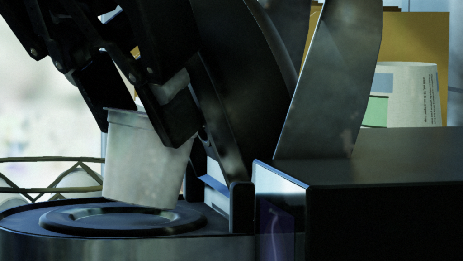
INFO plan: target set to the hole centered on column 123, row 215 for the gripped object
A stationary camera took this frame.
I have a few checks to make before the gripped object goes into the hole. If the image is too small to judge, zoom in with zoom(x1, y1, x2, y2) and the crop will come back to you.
zoom(0, 21, 240, 261)
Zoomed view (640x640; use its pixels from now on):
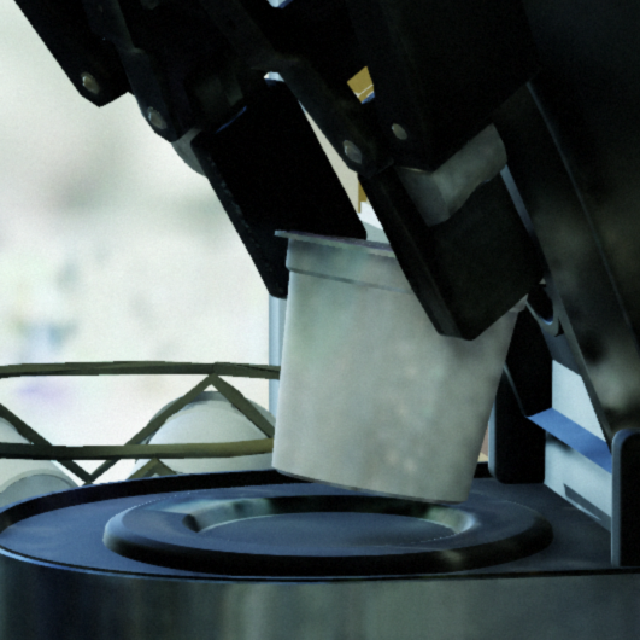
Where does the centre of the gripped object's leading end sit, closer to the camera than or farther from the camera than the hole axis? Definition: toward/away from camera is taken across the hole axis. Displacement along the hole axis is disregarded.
closer
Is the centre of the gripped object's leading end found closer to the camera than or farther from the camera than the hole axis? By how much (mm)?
closer, 13.3 mm
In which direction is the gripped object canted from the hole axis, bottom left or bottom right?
left
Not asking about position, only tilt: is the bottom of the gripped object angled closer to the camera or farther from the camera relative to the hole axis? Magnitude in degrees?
closer, 6°
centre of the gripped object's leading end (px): [368, 487]
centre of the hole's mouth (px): [329, 518]
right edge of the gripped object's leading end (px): [466, 504]
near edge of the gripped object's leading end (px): [371, 494]
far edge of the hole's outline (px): [330, 494]
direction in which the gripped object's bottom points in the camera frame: [-0.18, 0.98, 0.01]
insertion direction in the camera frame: [-0.01, 0.99, 0.11]
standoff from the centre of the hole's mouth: 8.3 mm
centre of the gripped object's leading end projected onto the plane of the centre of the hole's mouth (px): [368, 530]
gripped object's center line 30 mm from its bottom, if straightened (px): [369, 326]
